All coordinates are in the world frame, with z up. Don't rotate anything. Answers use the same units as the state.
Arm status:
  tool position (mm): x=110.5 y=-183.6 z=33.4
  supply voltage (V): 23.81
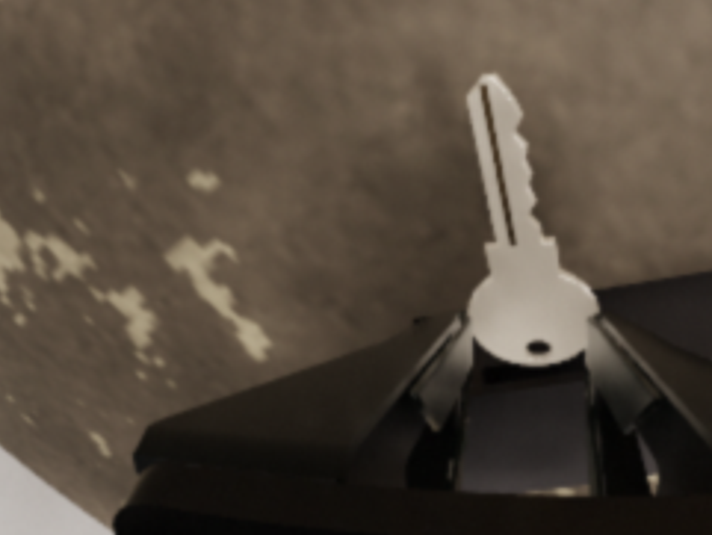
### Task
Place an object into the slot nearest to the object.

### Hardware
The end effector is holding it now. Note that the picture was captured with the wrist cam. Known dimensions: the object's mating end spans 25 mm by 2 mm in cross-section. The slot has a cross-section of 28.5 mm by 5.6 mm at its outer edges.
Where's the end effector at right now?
x=110.5 y=-183.6 z=33.4
